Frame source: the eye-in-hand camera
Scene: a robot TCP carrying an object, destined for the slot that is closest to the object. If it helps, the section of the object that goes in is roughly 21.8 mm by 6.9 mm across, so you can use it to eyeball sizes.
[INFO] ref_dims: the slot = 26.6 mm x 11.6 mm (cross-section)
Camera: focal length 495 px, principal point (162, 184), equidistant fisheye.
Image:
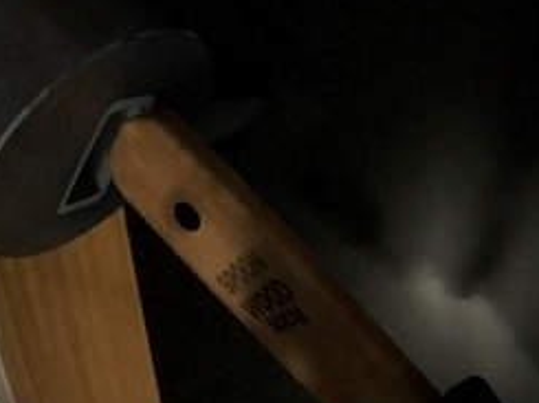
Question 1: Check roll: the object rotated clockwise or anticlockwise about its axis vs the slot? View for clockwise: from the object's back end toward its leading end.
anticlockwise
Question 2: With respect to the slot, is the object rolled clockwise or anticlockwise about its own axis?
anticlockwise
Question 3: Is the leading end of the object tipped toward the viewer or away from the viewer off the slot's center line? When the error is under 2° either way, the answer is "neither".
toward
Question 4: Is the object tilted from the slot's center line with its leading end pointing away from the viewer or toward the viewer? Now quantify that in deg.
toward, 6°
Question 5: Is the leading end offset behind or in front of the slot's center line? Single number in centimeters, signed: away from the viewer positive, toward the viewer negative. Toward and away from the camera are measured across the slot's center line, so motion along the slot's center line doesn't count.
-0.41
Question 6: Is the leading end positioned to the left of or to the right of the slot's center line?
right
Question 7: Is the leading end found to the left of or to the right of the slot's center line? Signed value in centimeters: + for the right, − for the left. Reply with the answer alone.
0.66
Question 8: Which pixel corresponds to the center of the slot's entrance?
(104, 157)
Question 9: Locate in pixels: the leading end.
(124, 131)
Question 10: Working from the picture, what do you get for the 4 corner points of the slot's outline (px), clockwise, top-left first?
(109, 111), (150, 104), (99, 194), (61, 208)
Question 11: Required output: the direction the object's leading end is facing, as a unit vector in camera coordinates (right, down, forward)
[-0.66, -0.72, 0.21]
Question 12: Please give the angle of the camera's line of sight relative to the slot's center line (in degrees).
65°
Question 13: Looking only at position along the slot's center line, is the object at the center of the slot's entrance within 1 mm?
yes
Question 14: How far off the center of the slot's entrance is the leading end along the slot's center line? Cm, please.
0.07 cm
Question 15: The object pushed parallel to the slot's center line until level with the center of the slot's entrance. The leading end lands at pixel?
(122, 128)
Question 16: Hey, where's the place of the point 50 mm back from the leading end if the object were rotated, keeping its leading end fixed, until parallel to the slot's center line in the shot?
(308, 323)
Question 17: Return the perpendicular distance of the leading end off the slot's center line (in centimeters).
0.78 cm
